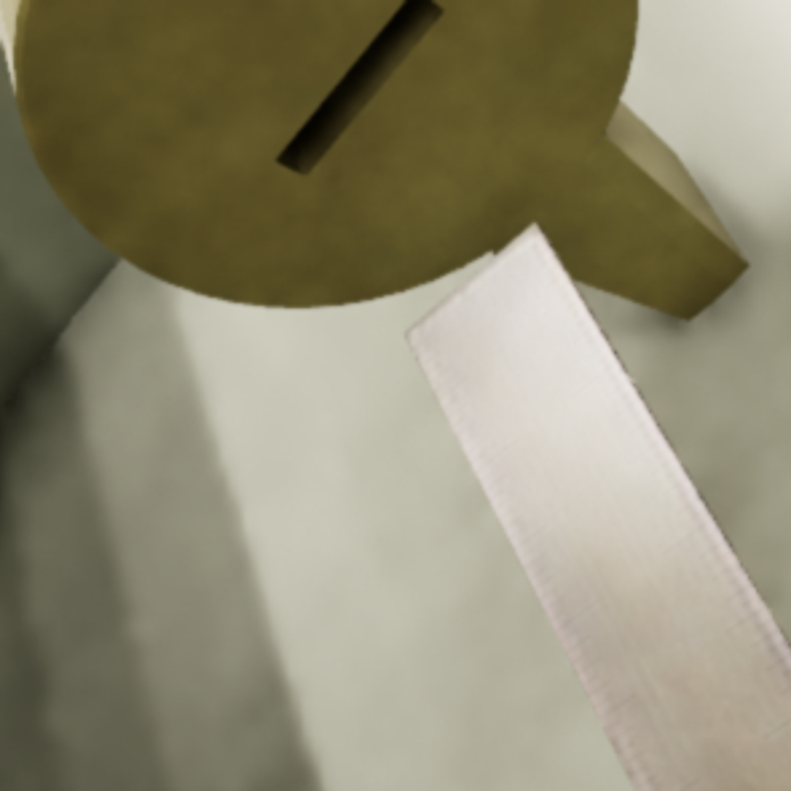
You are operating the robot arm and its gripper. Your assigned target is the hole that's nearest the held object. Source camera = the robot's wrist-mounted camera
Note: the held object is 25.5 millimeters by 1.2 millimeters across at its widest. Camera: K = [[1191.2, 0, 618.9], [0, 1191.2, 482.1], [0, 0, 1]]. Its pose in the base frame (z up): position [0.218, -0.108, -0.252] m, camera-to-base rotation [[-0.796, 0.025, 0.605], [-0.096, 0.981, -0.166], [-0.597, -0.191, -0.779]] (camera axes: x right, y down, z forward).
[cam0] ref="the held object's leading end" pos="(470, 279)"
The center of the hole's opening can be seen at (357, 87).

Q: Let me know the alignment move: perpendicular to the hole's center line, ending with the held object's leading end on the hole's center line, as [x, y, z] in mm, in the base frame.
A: [-8.7, -6.4, 24.1]

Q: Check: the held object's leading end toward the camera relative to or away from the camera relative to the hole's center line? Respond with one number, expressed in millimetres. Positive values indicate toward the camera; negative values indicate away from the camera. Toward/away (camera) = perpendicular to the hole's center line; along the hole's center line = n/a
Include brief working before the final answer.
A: Leading end at (470, 279), hole at (357, 87)
Gap along the axis ≈ 13.9 mm
Pushed straight in, it lands at (438, 214)
Its miss has a component of 148.1 px away from the camera
Scale that way ≈ 5.63 px/mm
Offset = 148.1 / 5.63 = 26.3 mm
Answer: -26.3

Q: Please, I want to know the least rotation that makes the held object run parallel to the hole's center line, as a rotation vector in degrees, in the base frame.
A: [5, 4, 0]

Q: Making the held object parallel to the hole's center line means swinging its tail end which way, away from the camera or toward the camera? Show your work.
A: Leading end at (470, 279)
50 mm back along its center line: (630, 570)
If it were straight, that would be at (607, 564)
The difference has a component of 17.3 px away from the camera
At about 3.55 px/mm, that's 17.3 / 3.55 = 4.9 mm
Its tail end leans asin(4.9 / 50) = 6° that way, so its leading end points toward the camera
Answer: Toward

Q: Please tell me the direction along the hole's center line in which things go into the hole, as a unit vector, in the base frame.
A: [0.59, -0.81, 0.00]

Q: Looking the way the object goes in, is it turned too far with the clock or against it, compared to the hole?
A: With it

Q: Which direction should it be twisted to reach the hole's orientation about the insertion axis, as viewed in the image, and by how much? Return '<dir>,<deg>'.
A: counterclockwise,8

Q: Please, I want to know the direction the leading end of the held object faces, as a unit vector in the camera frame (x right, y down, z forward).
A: [-0.45, -0.80, 0.40]
